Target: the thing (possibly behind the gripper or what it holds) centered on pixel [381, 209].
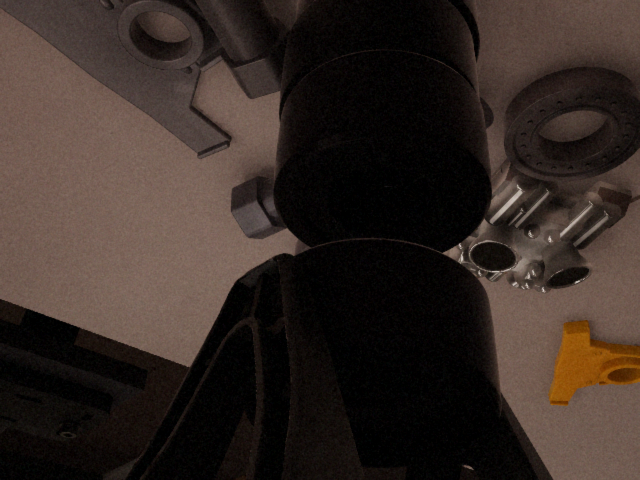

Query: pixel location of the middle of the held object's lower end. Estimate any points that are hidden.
x=371, y=307
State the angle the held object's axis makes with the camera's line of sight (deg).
55°
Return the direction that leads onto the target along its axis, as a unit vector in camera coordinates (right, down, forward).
[0.05, -0.82, 0.58]
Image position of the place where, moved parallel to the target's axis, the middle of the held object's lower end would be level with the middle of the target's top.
x=372, y=223
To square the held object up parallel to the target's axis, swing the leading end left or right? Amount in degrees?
0°
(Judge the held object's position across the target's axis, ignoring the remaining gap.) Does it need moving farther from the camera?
No.
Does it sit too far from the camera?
Yes.
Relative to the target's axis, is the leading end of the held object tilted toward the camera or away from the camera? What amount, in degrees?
Away, 5°
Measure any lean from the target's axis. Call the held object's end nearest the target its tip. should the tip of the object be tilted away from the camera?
no
